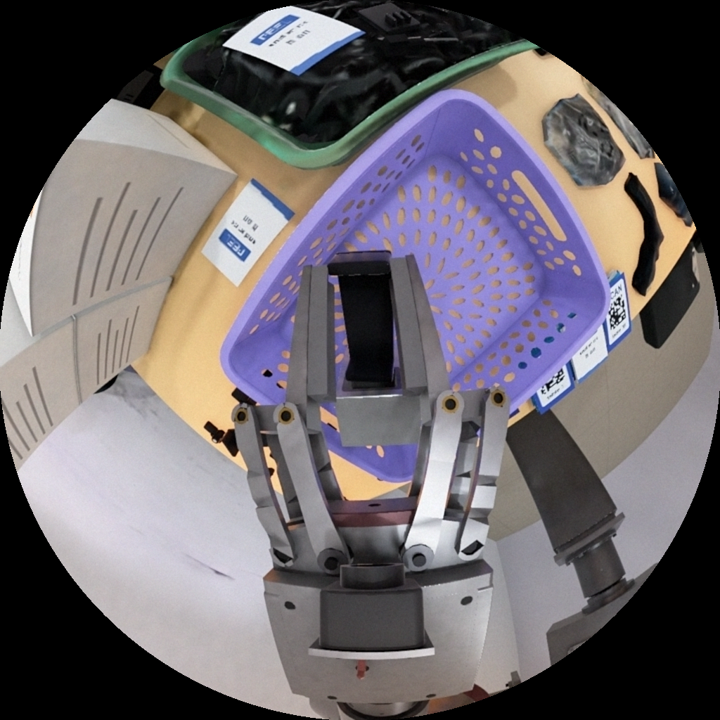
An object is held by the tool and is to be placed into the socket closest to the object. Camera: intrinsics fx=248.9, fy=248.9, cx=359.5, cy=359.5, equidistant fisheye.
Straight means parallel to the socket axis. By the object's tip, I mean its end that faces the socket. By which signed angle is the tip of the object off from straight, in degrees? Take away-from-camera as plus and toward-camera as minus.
+12°
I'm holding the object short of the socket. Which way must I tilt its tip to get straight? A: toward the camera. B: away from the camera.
A
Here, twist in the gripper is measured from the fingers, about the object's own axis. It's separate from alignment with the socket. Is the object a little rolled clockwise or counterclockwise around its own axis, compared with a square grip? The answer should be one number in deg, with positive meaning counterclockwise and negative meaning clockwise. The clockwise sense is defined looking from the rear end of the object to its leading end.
-9
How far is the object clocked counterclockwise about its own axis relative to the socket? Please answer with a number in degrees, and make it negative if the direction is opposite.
-7
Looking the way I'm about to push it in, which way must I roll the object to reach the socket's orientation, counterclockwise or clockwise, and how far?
Counterclockwise, 7°.
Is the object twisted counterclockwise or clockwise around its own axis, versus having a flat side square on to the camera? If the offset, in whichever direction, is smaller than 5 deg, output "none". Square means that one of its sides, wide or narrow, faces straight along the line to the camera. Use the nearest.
clockwise
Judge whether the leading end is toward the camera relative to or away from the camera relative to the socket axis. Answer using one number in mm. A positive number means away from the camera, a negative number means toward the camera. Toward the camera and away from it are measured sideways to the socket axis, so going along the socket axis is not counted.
4.7
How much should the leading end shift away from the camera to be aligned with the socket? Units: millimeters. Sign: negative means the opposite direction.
-4.7
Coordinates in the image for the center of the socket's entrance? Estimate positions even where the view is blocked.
(372, 378)
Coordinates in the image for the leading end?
(370, 371)
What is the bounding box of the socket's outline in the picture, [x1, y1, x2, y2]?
[346, 368, 397, 389]
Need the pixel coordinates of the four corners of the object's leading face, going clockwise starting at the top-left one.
(351, 360), (394, 361), (392, 384), (345, 382)
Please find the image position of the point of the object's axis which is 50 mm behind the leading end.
(364, 302)
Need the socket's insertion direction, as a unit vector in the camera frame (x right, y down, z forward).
[0.09, 0.89, 0.45]
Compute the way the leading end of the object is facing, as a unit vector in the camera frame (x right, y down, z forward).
[0.09, 0.77, 0.63]
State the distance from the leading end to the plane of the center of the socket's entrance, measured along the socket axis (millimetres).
2.6 mm
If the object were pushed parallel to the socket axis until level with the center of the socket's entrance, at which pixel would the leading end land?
(371, 374)
